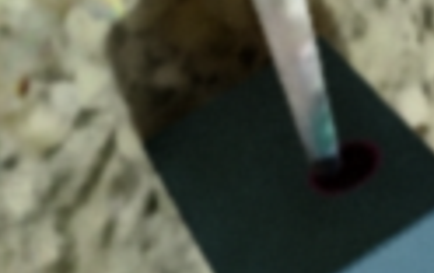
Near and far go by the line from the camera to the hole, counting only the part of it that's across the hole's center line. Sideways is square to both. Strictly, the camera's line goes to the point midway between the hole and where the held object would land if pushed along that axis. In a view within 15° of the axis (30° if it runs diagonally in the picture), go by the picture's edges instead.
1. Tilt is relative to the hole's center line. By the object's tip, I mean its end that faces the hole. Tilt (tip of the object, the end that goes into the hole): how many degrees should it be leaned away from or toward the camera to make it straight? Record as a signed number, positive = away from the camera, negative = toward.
-13°
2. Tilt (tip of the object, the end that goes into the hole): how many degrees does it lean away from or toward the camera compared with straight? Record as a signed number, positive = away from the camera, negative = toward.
13°
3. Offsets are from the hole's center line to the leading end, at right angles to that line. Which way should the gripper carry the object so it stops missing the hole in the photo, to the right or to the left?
It should carry it to the right.
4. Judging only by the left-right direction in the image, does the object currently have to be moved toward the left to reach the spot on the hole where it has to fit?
No
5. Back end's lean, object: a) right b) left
a
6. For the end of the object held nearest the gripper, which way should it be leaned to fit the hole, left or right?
left
